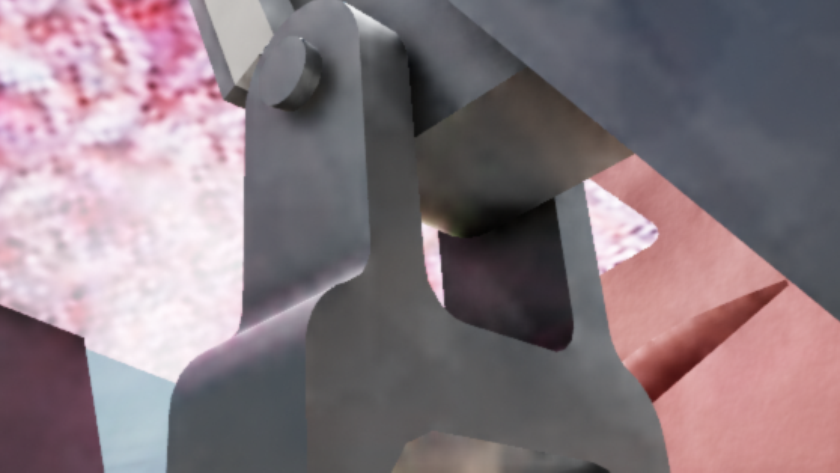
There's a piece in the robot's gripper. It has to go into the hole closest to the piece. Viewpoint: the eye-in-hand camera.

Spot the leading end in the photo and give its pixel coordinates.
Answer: [526, 346]
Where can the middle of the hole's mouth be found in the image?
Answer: [630, 388]
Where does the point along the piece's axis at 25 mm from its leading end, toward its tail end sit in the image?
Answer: [394, 277]
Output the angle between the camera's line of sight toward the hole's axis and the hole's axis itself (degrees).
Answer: 36
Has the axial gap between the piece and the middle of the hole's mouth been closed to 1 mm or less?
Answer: No
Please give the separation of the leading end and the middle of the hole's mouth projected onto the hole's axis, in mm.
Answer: 16.6
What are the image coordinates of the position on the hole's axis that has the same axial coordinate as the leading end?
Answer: [562, 368]
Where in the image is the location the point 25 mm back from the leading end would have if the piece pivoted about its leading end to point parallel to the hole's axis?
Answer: [403, 308]
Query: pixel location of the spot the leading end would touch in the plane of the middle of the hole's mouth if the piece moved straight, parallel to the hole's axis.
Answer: [594, 366]
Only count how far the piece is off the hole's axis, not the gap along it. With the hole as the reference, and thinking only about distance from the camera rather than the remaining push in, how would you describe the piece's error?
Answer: Further from the camera than the target
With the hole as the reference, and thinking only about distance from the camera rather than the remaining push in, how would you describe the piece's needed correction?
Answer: Closer to the camera
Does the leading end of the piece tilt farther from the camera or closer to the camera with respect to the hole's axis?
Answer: Closer
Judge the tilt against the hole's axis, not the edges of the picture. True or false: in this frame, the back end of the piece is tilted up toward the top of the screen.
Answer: True
